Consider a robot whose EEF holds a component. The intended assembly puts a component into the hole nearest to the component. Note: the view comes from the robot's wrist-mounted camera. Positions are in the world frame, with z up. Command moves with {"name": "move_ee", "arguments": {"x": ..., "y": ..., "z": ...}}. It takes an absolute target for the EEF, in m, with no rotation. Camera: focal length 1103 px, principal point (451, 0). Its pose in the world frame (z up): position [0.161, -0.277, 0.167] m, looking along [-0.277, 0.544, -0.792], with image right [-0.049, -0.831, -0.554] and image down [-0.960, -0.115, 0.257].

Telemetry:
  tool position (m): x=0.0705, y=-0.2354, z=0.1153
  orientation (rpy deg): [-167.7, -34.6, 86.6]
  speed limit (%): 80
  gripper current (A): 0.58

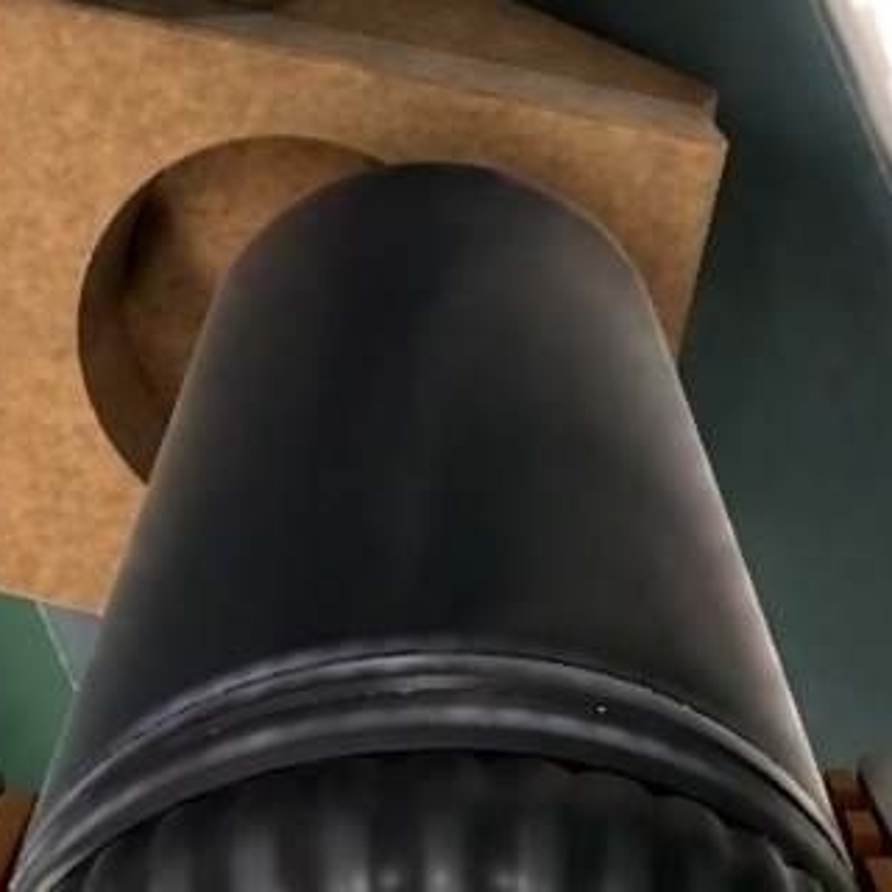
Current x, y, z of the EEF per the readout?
x=0.0705, y=-0.2354, z=0.1153

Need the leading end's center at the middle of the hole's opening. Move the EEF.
{"name": "move_ee", "arguments": {"x": 0.0664, "y": -0.2120, "z": 0.1194}}
